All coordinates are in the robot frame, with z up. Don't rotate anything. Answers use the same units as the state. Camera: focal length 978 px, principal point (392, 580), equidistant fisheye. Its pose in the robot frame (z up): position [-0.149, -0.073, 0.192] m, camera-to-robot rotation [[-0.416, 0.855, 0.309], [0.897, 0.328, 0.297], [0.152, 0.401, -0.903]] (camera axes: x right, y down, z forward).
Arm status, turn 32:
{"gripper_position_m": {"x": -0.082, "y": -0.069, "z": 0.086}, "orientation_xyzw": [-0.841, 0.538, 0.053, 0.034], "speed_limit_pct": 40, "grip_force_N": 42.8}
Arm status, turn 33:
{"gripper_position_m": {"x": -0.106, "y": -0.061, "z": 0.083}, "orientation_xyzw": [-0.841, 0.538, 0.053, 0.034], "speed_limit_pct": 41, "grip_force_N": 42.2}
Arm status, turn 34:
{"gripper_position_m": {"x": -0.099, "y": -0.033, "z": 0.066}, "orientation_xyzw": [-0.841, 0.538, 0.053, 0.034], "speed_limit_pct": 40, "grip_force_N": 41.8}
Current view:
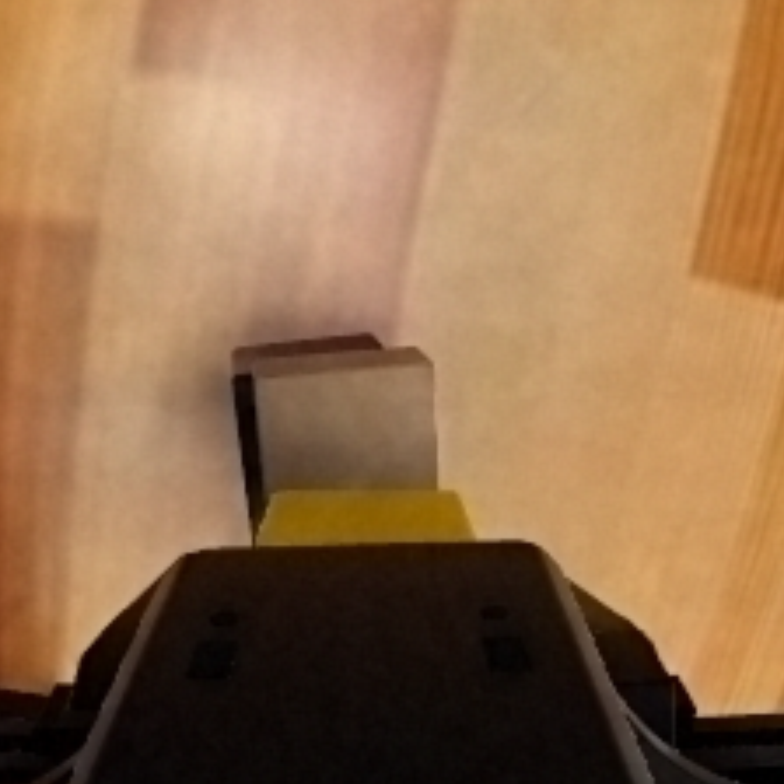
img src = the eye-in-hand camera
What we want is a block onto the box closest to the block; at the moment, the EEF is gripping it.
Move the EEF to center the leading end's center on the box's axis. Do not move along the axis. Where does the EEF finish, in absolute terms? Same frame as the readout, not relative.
{"x": -0.099, "y": -0.033, "z": 0.066}
